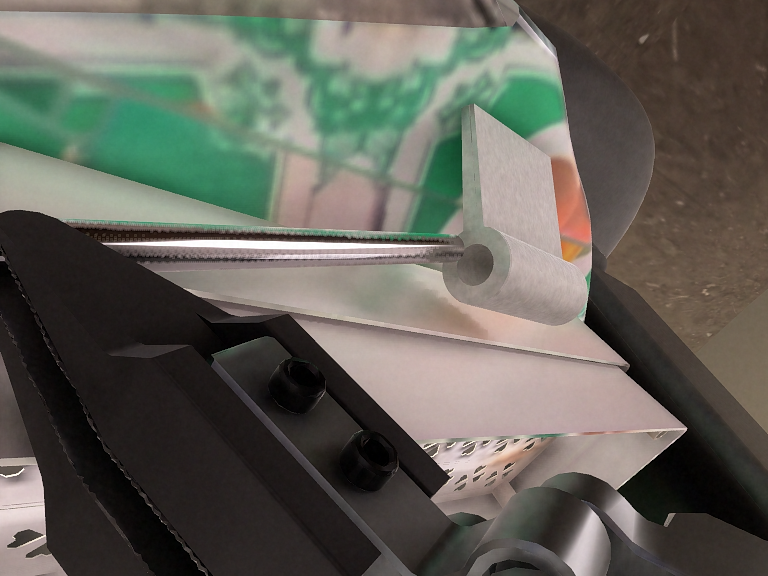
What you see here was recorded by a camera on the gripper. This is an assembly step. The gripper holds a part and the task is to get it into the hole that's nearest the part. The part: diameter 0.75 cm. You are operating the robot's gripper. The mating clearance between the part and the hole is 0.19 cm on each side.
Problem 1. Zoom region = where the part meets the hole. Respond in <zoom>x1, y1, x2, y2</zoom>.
<zoom>380, 170, 530, 320</zoom>
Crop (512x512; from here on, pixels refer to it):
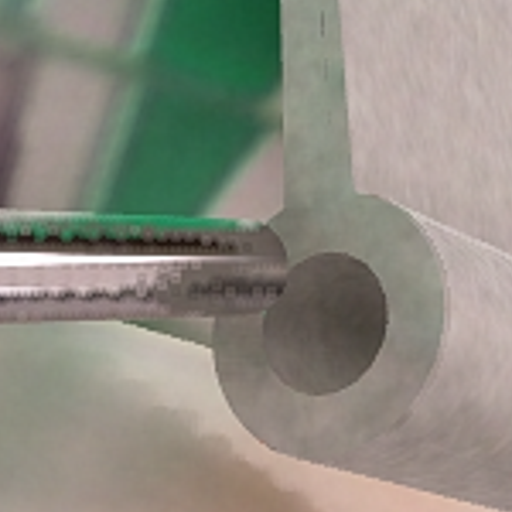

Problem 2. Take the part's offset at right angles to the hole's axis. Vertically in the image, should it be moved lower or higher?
Lower

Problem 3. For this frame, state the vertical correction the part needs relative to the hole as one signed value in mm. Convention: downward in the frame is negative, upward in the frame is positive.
-2.1 mm

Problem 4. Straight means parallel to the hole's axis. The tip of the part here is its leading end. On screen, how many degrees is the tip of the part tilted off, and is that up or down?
10°, up

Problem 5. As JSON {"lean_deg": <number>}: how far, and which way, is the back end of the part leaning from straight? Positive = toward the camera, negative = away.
{"lean_deg": 9}

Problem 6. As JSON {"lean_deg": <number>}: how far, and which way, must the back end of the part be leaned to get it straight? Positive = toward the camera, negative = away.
{"lean_deg": -9}

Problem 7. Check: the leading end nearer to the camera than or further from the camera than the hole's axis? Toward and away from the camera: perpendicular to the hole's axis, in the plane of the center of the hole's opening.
Further

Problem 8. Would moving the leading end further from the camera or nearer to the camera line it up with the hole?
Nearer
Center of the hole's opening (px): (323, 323)
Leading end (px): (245, 267)
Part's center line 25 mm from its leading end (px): (68, 267)
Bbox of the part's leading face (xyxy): [204, 220, 288, 315]
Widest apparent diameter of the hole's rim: 146 px
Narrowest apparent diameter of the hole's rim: 121 px
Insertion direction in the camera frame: [0.64, 0.16, 0.75]
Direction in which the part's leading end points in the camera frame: [0.58, -0.05, 0.81]
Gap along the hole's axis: 3.6 mm
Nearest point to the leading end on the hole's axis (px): (298, 315)
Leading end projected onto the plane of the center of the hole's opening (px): (271, 276)
